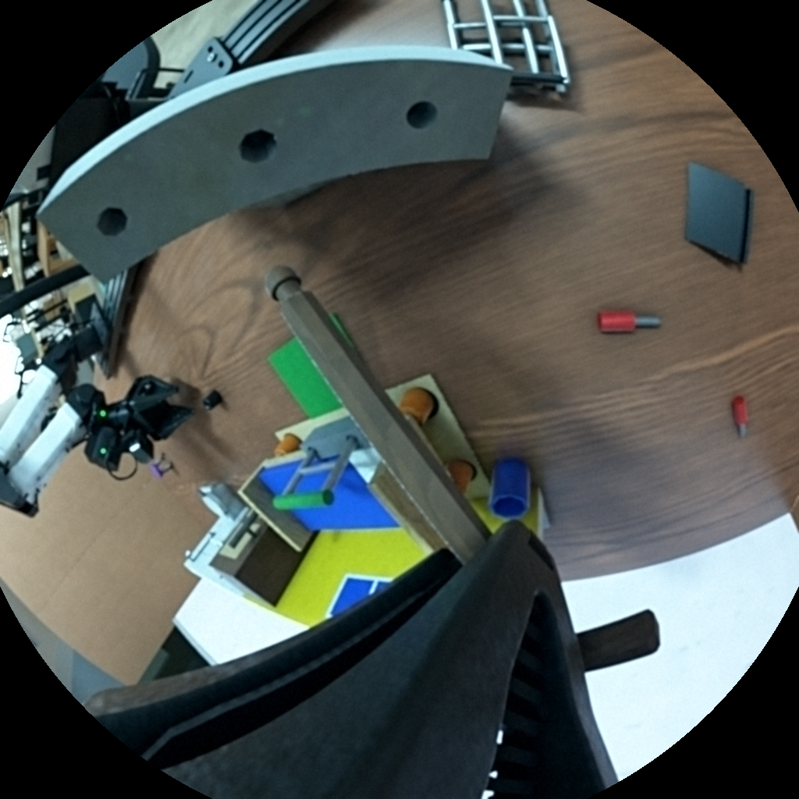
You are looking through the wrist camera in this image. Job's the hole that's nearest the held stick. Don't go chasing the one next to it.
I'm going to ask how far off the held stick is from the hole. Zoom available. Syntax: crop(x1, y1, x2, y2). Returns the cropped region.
crop(110, 60, 470, 420)
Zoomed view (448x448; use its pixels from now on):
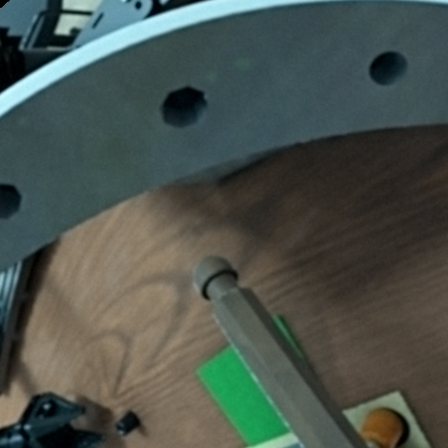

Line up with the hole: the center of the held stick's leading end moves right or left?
Right

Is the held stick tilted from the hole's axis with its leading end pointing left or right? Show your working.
Leading end at [207, 266]
30 mm back along its center line: [289, 384]
If it were straight, that would be at [243, 402]
The difference has a component of 49.2 px right
At about 6.3 px/mm, that's 49.2 / 6.3 = 7.8 mm
Its rear end leans asin(7.8 / 30) = 15° that way, so its leading end points left
So: Left

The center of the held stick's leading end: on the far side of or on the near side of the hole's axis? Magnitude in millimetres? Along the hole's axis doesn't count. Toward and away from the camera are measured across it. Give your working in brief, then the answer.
Leading end at [207, 266], hole at [184, 107]
Gap along the axis ≈ 66.2 mm
Pushed straight in, it lands at [180, 126]
Its miss has a component of 18.0 px to the far side
Scale that way ≈ 2.72 px/mm
Offset = 18.0 / 2.72 = 6.6 mm
So: 6.6 mm to the far side

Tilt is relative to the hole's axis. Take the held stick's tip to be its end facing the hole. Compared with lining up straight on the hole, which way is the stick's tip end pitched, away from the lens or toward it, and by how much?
Toward the lens, 2°
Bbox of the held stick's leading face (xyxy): [190, 251, 223, 280]
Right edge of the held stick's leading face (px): [223, 258]
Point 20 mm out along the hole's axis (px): [188, 133]
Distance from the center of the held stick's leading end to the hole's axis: 6.9 mm
